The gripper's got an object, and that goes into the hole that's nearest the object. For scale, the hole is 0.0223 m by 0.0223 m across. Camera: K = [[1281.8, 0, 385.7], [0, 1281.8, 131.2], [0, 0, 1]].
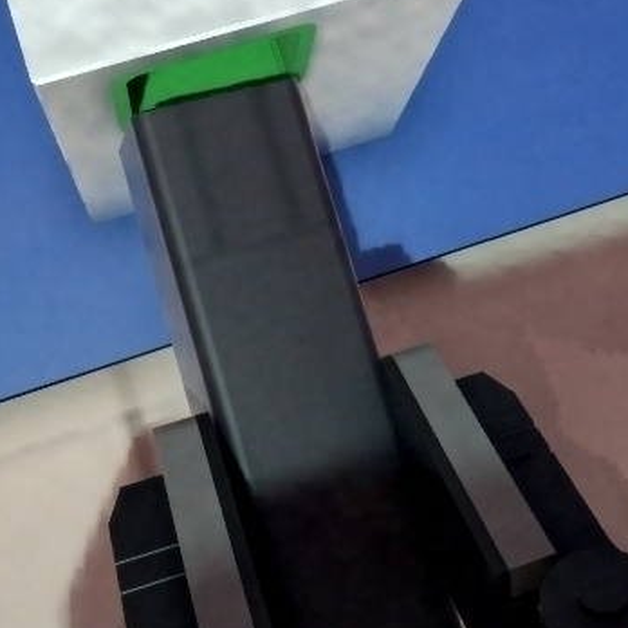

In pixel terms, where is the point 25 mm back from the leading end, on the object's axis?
(258, 301)

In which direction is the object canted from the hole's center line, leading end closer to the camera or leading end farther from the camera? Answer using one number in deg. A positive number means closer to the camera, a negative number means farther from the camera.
3

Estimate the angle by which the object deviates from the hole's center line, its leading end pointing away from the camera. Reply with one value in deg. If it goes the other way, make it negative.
-3

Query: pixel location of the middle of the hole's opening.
(214, 81)

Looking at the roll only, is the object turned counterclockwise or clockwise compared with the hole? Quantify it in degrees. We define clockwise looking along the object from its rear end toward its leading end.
8 degrees clockwise

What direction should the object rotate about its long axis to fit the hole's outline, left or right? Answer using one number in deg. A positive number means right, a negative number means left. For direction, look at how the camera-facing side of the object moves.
-8

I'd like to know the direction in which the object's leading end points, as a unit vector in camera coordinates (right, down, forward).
[-0.29, -0.94, 0.15]

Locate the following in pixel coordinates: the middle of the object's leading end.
(204, 114)

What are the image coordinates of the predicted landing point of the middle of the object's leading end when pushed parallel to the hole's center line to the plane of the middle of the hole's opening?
(195, 87)

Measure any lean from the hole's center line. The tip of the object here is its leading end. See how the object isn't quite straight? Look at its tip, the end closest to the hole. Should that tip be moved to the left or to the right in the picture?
Left

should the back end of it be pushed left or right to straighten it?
right

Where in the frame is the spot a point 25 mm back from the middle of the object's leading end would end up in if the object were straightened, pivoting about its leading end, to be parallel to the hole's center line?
(264, 299)

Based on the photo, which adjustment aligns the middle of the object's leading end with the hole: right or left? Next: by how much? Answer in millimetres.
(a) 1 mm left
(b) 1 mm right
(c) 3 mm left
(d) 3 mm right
d

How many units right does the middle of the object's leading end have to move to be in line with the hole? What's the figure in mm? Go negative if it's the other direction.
3

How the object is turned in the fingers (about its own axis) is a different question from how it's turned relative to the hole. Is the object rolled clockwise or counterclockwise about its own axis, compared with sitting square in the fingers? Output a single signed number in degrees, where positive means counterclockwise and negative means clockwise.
-7

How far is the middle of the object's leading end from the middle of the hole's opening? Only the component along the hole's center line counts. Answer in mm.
4 mm

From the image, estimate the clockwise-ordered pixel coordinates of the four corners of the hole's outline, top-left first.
(125, 79), (302, 29), (290, 83), (134, 128)
